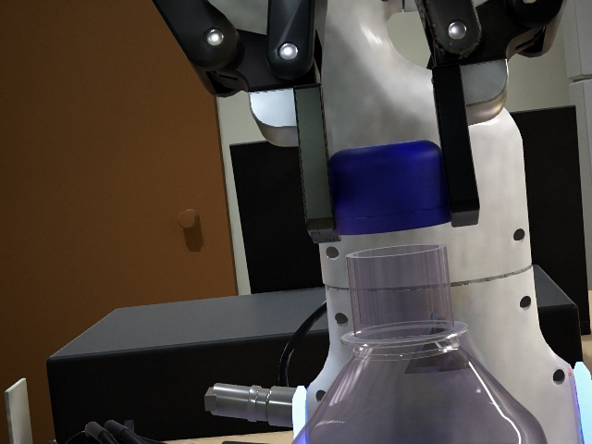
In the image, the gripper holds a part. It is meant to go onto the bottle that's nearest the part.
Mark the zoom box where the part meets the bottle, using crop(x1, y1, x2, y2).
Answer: crop(280, 60, 490, 270)
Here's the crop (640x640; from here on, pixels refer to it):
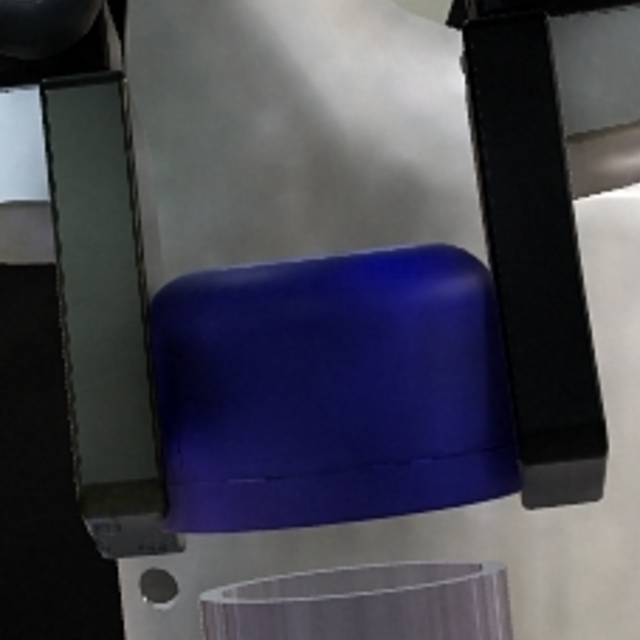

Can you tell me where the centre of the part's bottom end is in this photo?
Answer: (341, 508)

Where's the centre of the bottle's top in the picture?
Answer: (352, 580)

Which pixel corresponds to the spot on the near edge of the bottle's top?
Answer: (353, 596)

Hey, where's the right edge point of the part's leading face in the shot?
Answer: (527, 487)

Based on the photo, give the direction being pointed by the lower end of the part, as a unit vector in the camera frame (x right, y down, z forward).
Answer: [0.12, 0.99, 0.07]

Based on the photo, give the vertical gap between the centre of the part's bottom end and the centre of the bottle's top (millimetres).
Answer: 5.8 mm

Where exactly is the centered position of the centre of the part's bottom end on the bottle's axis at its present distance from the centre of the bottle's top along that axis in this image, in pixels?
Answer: (344, 510)

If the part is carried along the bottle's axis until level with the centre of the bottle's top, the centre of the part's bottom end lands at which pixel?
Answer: (349, 578)

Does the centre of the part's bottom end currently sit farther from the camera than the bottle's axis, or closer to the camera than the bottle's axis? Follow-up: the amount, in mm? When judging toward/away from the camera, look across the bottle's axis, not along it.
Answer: Hard to tell from this view: somewhere between 1.0 mm closer and 10.0 mm farther. A closer look or another angle would help.

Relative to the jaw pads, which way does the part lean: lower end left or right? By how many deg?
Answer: 0°

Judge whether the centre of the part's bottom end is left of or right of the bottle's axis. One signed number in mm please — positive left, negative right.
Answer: 0.2
